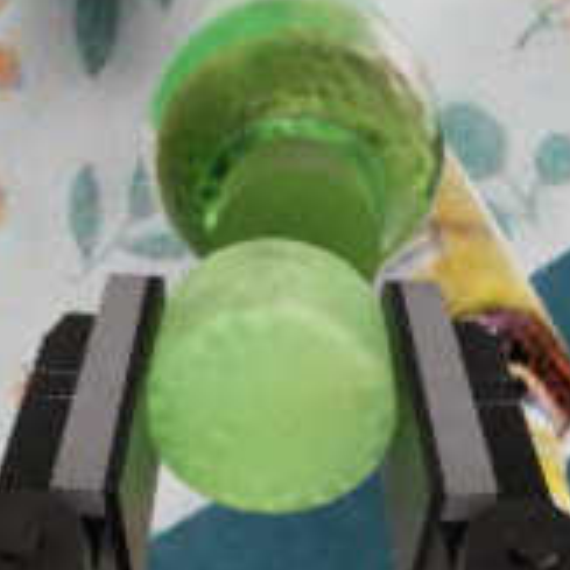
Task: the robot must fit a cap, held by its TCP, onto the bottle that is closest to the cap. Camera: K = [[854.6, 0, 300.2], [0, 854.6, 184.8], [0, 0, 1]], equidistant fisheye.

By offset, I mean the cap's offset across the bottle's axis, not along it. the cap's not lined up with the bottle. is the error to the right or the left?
to the left
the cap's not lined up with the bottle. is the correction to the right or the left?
to the right
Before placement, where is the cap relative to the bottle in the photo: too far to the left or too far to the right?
It's too far to the left.
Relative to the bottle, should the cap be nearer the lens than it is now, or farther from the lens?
Nearer
